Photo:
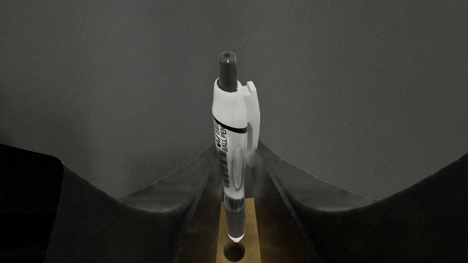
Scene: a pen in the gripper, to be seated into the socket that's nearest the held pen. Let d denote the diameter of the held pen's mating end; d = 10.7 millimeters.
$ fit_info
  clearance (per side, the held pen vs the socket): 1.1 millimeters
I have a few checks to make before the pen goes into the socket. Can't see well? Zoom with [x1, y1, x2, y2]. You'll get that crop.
[170, 163, 270, 263]
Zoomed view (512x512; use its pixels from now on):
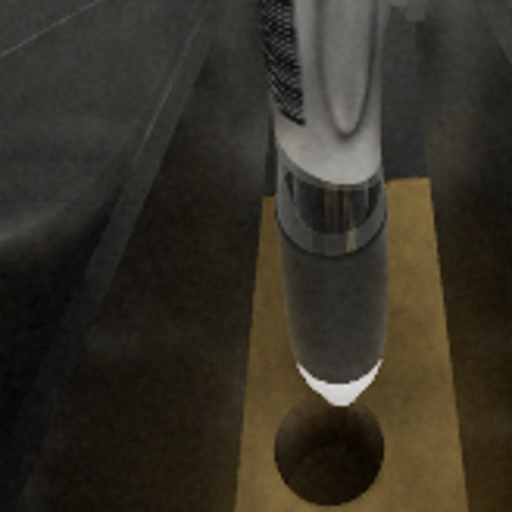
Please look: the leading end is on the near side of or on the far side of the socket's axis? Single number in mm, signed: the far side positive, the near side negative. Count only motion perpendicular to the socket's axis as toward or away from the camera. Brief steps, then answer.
Leading end at (341, 389), socket at (329, 447)
Gap along the axis ≈ 0.1 mm
Pushed straight in, it lands at (341, 390)
Its miss has a component of 55.1 px to the far side
Scale that way ≈ 8.65 px/mm
Offset = 55.1 / 8.65 = 6.4 mm
So: 6.4
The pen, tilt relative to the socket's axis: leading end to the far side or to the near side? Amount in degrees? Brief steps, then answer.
If it were straight, the pen would be seen about 18° from end-on
It's seen about 17° from end-on
Its tail end leans 18 - 17 = 1° to the near side, so its leading end points to the far side
So: 1° to the far side
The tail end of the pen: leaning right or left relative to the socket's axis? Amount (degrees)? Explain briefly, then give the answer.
Leading end at (341, 389)
50 mm back along its center line: (332, 220)
If it were straight, that would be at (320, 217)
The difference has a component of 11.5 px right
At about 10.69 px/mm, that's 11.5 / 10.69 = 1.1 mm
Its tail end leans asin(1.1 / 50) = 1° that way, so its leading end points left
So: 1° right
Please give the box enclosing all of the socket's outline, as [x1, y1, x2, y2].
[274, 391, 384, 506]
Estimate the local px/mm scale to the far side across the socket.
8.8
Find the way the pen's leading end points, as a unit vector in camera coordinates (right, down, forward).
[0.02, 0.61, 0.79]
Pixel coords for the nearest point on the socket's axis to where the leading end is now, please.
(329, 447)
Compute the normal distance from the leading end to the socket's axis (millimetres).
6.8
